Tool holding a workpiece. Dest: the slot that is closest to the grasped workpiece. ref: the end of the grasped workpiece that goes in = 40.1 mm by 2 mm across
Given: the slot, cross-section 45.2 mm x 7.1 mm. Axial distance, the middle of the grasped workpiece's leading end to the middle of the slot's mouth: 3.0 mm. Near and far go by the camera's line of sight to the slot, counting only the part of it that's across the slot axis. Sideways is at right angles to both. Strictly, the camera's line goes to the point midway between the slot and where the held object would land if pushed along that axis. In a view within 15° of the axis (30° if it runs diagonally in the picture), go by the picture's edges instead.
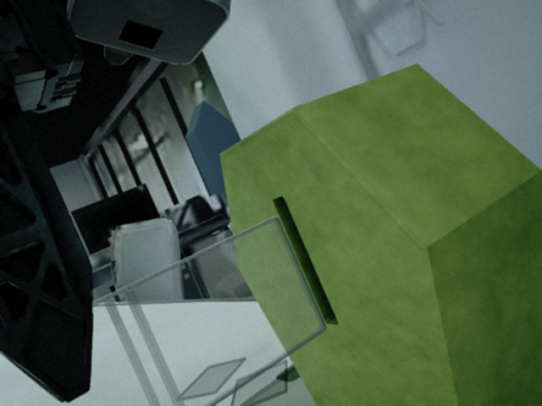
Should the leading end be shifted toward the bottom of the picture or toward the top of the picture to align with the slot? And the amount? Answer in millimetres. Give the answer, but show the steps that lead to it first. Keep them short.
Leading end at (301, 272), slot at (305, 261)
Gap along the axis ≈ 3.0 mm
Pushed straight in, it lands at (308, 268)
Its miss has a component of 7.5 px toward the bottom of the picture
Scale that way ≈ 3.11 px/mm
Offset = 7.5 / 3.11 = 2.4 mm
=> up, 2.4 mm
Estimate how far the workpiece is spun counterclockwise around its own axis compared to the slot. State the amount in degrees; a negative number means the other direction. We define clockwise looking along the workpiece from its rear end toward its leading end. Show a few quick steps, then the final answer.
Across its leading end, its midline runs from (276, 215) to (326, 329)
Matched to the slot, that would run from (277, 215) to (325, 329)
So it's rolled about 2° counterclockwise
=> 2
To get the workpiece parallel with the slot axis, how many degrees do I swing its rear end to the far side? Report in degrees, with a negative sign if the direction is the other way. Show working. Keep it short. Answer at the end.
If it were straight, the workpiece would be seen about 60° from end-on
It's seen about 59° from end-on
Its rear end leans 60 - 59 = 1° to the near side, so its leading end points to the far side
=> 1
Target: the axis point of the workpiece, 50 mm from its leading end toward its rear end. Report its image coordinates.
(162, 351)
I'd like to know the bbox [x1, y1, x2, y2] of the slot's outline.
[272, 195, 339, 325]
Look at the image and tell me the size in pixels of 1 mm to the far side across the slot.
1.6
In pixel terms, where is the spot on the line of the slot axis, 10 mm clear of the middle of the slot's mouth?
(281, 275)
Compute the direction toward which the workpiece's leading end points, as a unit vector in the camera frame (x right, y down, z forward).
[0.78, -0.35, 0.52]
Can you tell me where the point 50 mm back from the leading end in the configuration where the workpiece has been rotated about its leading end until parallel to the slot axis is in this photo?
(162, 353)
